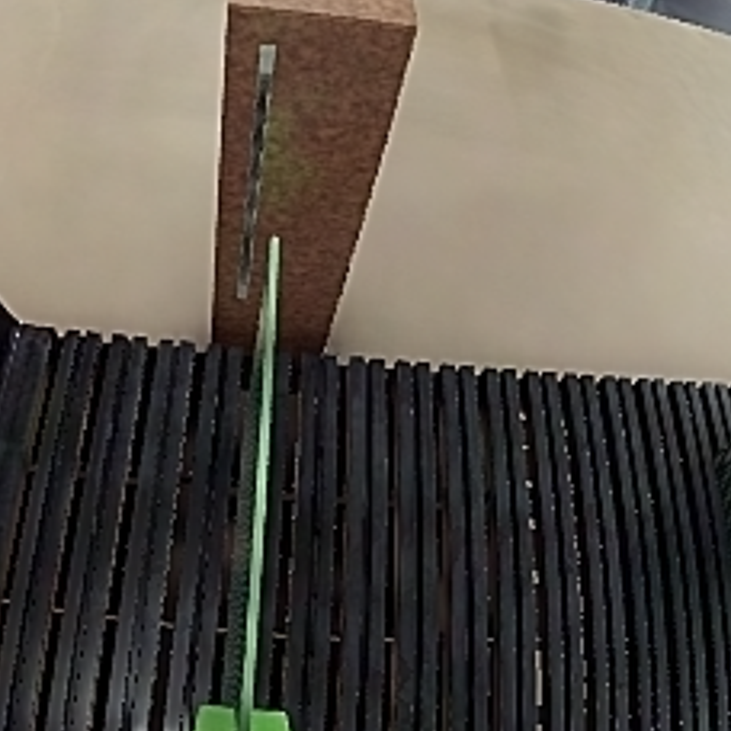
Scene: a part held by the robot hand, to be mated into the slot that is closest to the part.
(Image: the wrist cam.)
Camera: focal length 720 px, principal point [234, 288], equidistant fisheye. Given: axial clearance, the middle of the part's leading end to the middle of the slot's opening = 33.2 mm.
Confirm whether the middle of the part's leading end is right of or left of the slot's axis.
Right
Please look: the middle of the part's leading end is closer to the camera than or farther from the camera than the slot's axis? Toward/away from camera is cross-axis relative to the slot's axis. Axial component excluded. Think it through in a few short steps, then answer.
Leading end at [258, 351], slot at [252, 196]
Gap along the axis ≈ 33.2 mm
Pushed straight in, it lands at [265, 249]
Its miss has a component of 52.2 px farther from the camera
Scale that way ≈ 2.35 px/mm
Offset = 52.2 / 2.35 = 22.2 mm
=> Farther
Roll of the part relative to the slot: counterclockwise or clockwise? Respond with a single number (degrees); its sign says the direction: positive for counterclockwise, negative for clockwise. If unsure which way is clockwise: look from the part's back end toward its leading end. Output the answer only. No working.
0
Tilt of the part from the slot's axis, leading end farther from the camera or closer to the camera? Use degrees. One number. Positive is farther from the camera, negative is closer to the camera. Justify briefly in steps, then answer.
If it were straight, the part would be seen about 60° from end-on
It's seen about 51° from end-on
Its back end leans 60 - 51 = 9° closer to the camera, so its leading end points farther from the camera
=> 9
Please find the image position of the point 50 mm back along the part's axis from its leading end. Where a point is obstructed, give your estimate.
[245, 529]
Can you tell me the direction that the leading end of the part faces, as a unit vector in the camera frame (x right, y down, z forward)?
[0.07, -0.72, 0.69]
